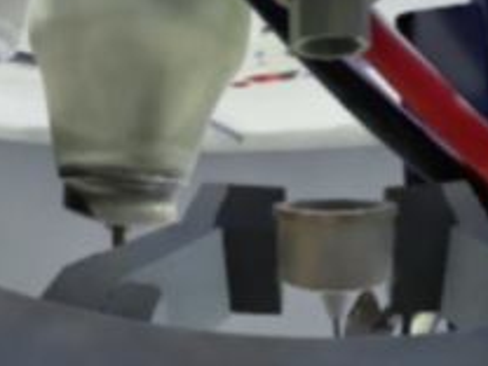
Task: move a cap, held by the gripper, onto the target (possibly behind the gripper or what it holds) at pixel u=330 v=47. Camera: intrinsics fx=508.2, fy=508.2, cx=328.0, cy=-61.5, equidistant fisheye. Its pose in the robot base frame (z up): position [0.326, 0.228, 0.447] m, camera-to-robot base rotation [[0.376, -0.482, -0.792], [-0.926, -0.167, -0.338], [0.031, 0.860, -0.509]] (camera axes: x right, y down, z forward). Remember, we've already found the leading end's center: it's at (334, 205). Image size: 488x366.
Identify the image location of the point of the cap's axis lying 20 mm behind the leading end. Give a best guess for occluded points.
(335, 321)
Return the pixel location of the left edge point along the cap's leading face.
(272, 204)
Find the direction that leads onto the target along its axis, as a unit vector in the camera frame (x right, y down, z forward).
[-0.03, -0.86, 0.51]
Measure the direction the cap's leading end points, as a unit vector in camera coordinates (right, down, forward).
[-0.01, -0.92, 0.39]
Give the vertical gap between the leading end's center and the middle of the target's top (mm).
26 mm
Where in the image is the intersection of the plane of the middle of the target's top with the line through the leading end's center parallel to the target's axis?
(329, 50)
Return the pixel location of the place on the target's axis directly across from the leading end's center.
(336, 205)
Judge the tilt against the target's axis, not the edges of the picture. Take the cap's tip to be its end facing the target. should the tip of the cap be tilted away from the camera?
yes
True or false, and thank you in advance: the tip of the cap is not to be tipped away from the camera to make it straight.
False
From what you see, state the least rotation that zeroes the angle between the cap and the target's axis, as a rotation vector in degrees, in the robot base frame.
[-2, 7, 0]
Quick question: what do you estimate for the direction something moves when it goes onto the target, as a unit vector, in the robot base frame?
[0.00, 0.00, -1.00]
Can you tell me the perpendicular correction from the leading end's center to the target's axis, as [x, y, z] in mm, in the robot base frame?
[1.8, 0.5, 0.0]
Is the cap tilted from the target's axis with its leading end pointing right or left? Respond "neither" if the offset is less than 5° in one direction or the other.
neither
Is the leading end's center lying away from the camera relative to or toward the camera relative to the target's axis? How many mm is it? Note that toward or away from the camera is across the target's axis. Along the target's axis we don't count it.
away, 2 mm
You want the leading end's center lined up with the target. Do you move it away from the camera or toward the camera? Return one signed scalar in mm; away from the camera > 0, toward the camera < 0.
-2
